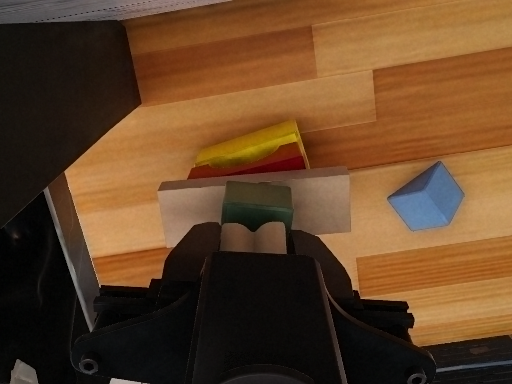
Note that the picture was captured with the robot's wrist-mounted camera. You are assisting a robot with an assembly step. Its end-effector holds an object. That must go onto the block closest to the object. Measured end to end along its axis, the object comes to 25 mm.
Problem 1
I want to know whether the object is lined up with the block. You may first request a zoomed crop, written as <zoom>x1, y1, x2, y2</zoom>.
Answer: <zoom>190, 170, 320, 300</zoom>
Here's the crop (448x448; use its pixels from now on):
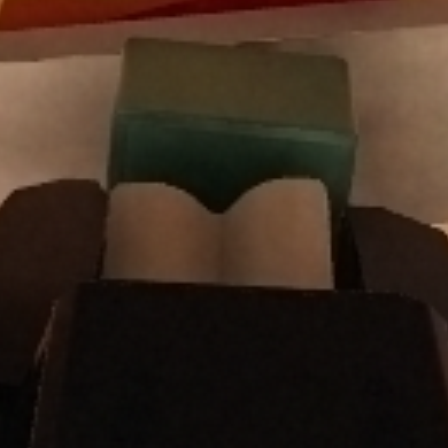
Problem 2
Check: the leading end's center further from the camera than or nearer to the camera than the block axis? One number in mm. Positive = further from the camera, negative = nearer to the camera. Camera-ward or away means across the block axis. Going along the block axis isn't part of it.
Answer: -0.4
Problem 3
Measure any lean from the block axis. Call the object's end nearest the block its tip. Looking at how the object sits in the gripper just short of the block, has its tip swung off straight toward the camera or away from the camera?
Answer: Its tip has swung 17° toward the camera.
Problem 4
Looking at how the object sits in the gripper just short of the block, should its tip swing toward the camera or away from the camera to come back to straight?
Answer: Its tip should swing 17° away from the camera.
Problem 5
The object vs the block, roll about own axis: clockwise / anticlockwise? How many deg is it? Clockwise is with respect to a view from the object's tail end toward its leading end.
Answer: anticlockwise, 8°
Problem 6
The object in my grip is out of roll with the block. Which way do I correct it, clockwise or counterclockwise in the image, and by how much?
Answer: Clockwise, by 8°.
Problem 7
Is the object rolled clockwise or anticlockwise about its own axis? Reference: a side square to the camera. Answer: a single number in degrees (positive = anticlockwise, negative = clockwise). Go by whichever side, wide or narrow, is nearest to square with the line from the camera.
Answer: 2
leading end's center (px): (220, 256)
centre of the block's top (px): (222, 234)
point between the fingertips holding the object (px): (219, 278)
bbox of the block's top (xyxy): [91, 109, 358, 352]
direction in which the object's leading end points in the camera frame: [0.01, -0.60, 0.80]
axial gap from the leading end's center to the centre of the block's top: 6.8 mm
